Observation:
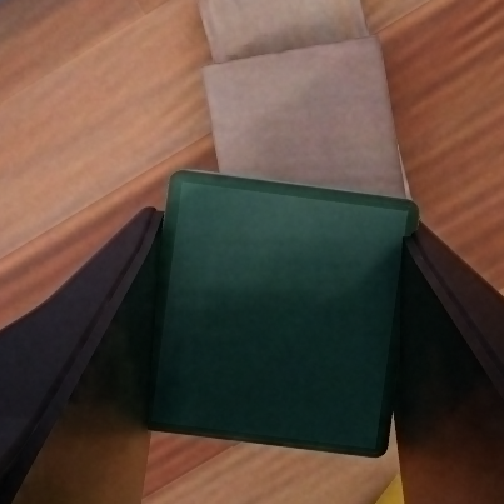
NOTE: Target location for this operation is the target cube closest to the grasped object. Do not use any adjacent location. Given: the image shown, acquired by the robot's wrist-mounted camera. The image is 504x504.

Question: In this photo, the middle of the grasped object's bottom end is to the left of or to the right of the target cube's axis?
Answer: left
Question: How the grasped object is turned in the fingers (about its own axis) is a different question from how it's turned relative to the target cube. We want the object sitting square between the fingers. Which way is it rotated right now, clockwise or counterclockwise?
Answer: Right now it's rotated clockwise, by 6°.
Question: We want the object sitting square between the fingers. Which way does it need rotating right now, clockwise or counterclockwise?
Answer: It needs rotating counterclockwise, by 6°.
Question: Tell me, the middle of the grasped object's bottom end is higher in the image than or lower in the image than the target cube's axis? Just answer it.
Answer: lower
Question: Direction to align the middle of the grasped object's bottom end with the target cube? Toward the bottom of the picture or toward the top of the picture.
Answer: up
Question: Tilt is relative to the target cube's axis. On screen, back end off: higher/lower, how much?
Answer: Higher, 5°
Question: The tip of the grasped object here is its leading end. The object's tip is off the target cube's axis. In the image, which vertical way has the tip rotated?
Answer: Down
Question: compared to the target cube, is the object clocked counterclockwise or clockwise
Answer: clockwise
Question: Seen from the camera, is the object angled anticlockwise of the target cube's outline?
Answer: No
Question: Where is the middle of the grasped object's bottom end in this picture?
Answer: (273, 287)
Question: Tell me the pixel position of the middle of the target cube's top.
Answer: (306, 143)
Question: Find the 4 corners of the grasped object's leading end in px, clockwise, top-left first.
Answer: (184, 167), (390, 195), (361, 405), (157, 379)
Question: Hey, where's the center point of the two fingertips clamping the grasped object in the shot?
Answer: (269, 233)
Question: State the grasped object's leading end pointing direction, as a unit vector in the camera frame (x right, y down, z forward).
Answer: [-0.03, -0.03, 1.00]
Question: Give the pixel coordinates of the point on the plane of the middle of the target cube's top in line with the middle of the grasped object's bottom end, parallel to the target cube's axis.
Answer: (271, 258)
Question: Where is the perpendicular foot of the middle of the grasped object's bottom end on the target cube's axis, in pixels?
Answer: (314, 155)
